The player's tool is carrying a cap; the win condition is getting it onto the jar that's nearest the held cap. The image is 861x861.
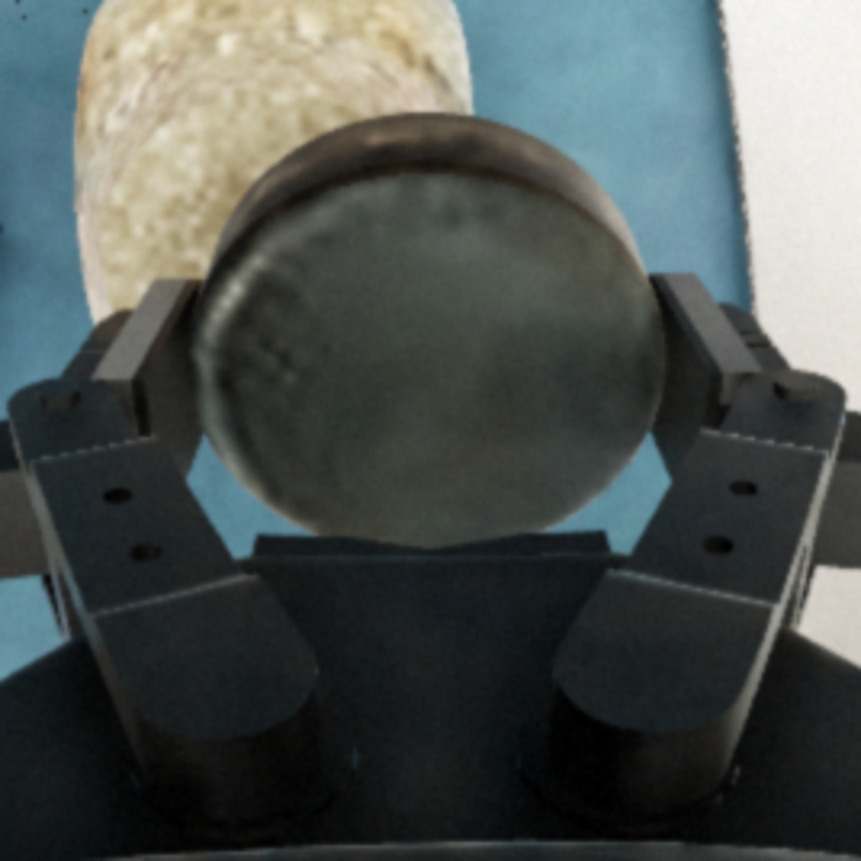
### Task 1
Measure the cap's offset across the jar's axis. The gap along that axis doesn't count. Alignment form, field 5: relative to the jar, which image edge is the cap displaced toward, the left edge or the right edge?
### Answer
Right edge
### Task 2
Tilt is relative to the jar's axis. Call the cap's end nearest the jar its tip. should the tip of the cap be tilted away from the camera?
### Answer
yes
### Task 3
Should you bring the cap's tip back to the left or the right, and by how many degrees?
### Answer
The left, 7°
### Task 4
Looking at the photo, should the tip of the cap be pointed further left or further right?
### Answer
It should be pointed further left.
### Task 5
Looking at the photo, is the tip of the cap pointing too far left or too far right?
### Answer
It's pointing too far right.
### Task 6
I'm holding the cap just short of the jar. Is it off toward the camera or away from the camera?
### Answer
It's off away from the camera.
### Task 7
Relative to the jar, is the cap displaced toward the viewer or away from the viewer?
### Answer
Away from the viewer
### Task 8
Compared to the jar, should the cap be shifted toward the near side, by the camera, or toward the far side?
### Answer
Toward the near side, 8 mm.
